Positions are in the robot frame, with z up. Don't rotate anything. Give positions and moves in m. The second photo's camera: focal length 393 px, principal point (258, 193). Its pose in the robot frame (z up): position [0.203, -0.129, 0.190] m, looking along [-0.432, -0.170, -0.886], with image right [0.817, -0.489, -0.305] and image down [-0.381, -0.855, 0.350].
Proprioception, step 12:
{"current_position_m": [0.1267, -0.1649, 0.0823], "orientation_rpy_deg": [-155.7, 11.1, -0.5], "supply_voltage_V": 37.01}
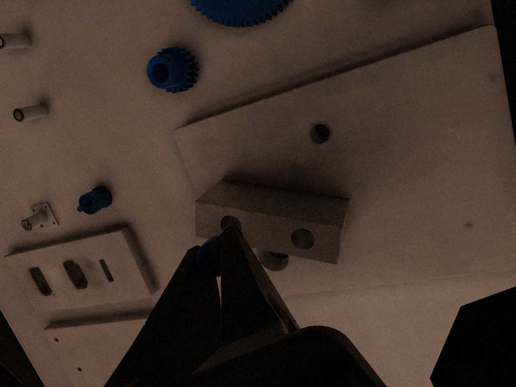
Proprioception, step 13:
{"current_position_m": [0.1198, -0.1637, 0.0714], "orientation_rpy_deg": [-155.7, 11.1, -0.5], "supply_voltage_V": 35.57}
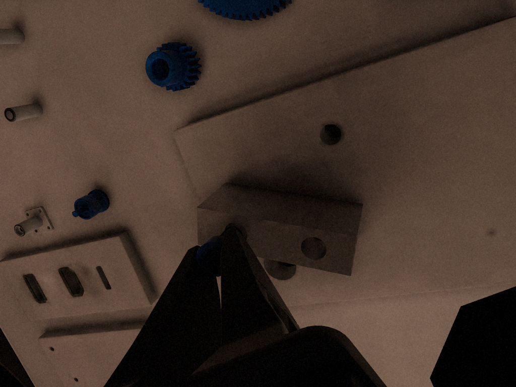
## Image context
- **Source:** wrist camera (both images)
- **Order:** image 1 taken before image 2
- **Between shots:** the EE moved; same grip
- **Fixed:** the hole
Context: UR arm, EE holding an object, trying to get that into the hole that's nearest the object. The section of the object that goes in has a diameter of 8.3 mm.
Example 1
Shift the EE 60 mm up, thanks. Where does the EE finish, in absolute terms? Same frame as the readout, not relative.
[0.1198, -0.1637, 0.1314]
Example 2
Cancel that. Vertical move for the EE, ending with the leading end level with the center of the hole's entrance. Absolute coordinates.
[0.1198, -0.1637, 0.0700]
